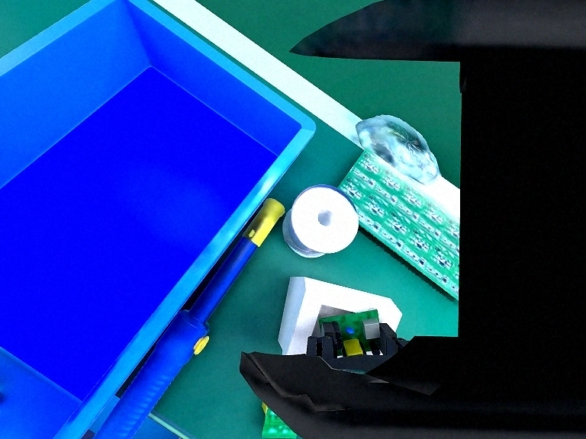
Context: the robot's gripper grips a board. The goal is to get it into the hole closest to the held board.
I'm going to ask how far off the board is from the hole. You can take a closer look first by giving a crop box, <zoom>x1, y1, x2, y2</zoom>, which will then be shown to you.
<zoom>290, 270, 420, 400</zoom>
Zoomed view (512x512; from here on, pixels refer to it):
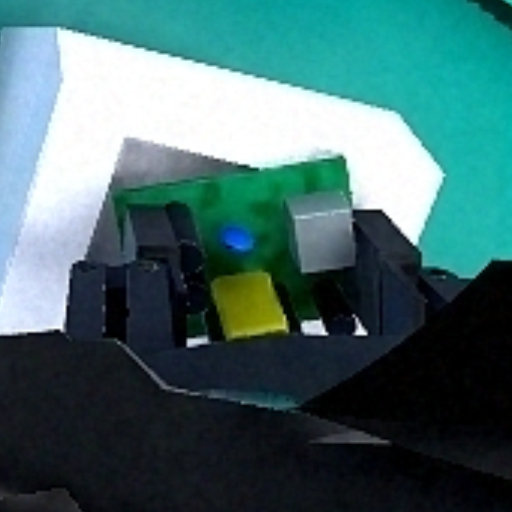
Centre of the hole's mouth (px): [212, 241]
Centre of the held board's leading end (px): [239, 250]
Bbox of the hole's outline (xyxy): [74, 135, 353, 341]
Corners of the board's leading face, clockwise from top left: [111, 191], [344, 154], [364, 308], [138, 342]
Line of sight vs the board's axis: 38°
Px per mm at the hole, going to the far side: 4.2
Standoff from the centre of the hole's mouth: 3 mm
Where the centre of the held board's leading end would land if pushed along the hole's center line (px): [236, 242]
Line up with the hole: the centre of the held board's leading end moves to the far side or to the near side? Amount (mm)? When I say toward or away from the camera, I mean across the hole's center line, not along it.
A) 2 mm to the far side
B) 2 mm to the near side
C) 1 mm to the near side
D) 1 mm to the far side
B
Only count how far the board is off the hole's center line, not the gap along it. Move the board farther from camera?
No
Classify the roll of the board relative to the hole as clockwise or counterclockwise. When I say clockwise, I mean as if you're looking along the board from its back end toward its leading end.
Counterclockwise
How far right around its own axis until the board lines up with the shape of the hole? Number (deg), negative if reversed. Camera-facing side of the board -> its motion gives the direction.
+25
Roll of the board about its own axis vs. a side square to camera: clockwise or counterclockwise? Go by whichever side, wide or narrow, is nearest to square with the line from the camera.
Clockwise
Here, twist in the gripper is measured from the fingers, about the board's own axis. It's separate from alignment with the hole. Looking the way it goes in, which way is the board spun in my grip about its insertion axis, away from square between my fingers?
Counterclockwise
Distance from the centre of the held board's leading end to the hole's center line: 5 mm
